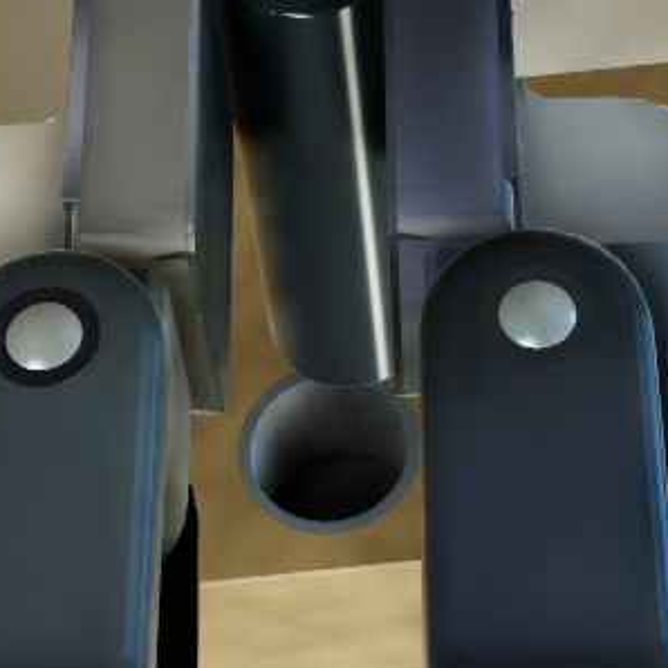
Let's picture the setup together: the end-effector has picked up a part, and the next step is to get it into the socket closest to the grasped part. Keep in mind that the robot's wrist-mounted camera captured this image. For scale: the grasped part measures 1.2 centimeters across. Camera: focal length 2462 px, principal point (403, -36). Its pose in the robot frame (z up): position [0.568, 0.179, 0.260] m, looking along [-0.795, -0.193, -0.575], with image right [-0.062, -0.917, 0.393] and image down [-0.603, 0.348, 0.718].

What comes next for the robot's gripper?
Swing the part's back end 4° towards the camera, pivoting on its leading end. Move the part 3.5 mm left and 5.3 mm away from the camera. Then push it straight in.
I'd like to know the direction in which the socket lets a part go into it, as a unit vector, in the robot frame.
[-1.00, 0.00, 0.00]
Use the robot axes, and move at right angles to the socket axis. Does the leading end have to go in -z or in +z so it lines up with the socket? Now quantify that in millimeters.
-z, 6.0 mm
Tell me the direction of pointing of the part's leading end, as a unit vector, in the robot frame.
[-1.00, 0.03, 0.06]
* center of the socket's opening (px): (329, 447)
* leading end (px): (351, 319)
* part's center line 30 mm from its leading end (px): (318, 66)
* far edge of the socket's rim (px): (317, 377)
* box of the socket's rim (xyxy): [250, 376, 408, 521]
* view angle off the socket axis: 27°
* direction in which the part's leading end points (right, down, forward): [0.05, 0.65, 0.75]
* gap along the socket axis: 30.5 mm
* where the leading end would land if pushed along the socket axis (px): (379, 496)
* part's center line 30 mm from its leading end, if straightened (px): (314, 91)
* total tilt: 4°
